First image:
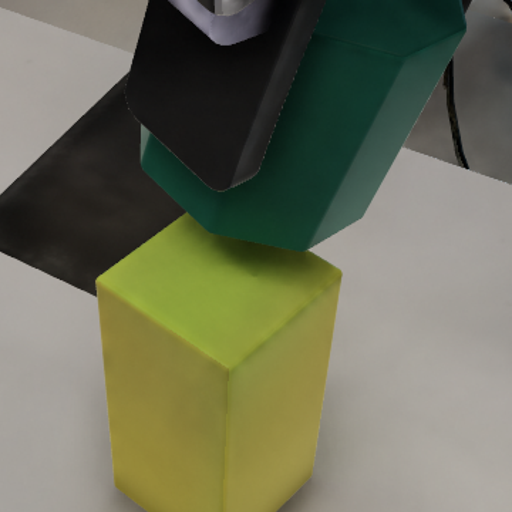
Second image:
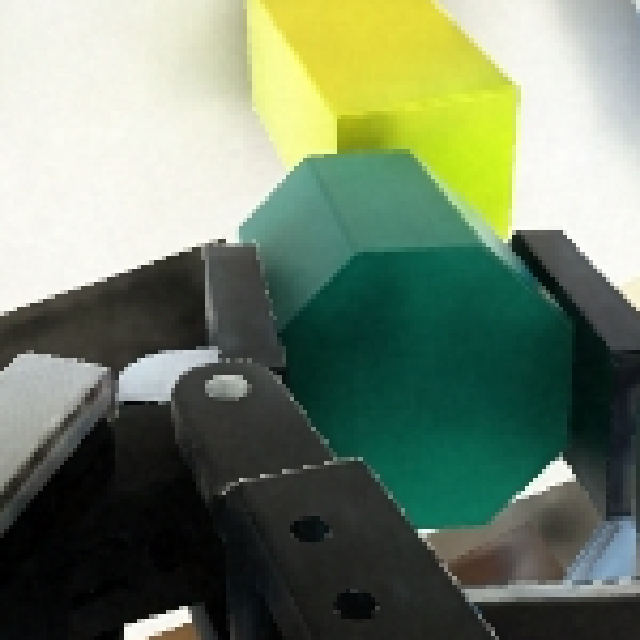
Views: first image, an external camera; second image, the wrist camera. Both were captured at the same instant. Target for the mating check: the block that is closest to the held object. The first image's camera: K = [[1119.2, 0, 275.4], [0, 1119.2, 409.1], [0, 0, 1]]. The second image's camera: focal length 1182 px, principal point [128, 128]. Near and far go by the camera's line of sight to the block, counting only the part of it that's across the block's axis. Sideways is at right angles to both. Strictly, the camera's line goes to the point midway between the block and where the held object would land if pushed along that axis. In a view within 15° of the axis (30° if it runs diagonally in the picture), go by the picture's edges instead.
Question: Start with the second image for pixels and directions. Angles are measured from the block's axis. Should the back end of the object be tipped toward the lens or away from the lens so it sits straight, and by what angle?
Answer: Away from the lens, 15°
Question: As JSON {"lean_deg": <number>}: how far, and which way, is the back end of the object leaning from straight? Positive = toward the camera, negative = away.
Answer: {"lean_deg": 15}
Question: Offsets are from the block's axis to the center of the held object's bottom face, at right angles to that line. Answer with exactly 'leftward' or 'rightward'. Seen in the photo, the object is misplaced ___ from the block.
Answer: leftward
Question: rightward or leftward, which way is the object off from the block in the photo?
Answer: leftward
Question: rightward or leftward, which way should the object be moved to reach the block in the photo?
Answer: rightward
